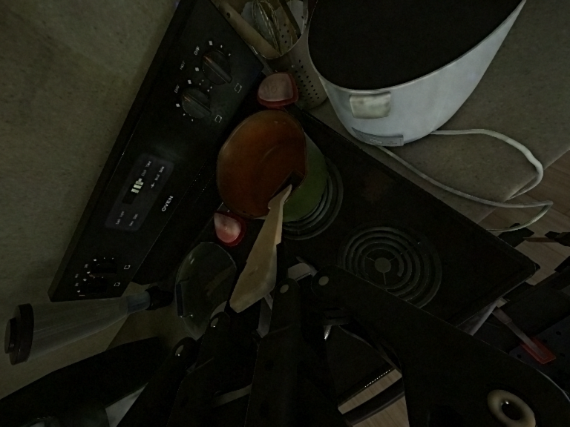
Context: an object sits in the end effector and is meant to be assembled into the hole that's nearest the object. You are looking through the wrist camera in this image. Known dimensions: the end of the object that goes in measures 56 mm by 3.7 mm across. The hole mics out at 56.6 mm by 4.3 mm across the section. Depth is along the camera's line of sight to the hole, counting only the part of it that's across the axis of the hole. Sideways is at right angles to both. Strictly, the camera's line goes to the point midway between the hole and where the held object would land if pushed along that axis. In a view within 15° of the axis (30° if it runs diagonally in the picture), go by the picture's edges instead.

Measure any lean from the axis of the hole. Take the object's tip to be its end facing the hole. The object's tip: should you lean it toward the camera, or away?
toward
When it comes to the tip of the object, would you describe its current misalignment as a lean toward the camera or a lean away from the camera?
Away
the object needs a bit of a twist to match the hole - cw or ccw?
ccw
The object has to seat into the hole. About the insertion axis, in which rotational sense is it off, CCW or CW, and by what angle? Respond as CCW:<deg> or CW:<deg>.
CW:13
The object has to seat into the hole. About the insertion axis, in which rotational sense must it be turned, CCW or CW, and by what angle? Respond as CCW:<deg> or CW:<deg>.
CCW:13
